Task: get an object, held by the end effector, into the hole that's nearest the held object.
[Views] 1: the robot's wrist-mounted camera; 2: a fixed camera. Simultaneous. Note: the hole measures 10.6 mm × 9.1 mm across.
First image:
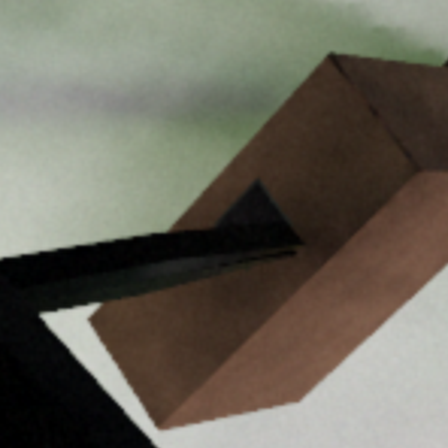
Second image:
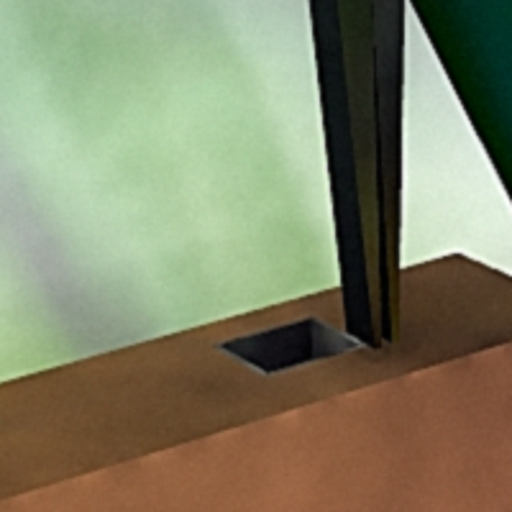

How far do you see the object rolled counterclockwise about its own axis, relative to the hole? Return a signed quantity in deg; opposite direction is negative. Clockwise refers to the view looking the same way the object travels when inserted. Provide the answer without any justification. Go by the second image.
0.6

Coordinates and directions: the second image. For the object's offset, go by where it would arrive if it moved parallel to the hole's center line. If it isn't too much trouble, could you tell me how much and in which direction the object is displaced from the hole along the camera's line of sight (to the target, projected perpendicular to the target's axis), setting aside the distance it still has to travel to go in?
3 mm toward the camera

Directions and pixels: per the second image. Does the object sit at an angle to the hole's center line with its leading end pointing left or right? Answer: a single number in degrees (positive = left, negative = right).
0.4

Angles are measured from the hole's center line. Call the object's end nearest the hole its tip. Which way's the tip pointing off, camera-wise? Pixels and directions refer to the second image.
Away from the camera.

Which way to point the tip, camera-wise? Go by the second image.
Toward the camera.
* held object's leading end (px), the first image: (290, 238)
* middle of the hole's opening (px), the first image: (252, 224)
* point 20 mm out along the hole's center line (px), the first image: (176, 227)
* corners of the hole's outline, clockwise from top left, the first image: (257, 181), (288, 224), (247, 267), (217, 224)
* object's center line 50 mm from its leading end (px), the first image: (85, 275)
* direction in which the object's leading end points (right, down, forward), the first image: [0.62, -0.12, 0.78]
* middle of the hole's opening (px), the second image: (289, 345)
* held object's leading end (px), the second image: (372, 337)
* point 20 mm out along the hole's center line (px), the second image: (275, 148)
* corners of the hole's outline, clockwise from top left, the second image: (219, 345), (310, 319), (360, 345), (267, 372)
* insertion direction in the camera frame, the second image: [0.06, 0.91, 0.41]
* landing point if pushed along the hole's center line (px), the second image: (373, 353)
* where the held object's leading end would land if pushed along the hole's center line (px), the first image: (296, 238)

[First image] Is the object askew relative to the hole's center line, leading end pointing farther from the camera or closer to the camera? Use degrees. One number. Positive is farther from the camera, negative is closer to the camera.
0.8
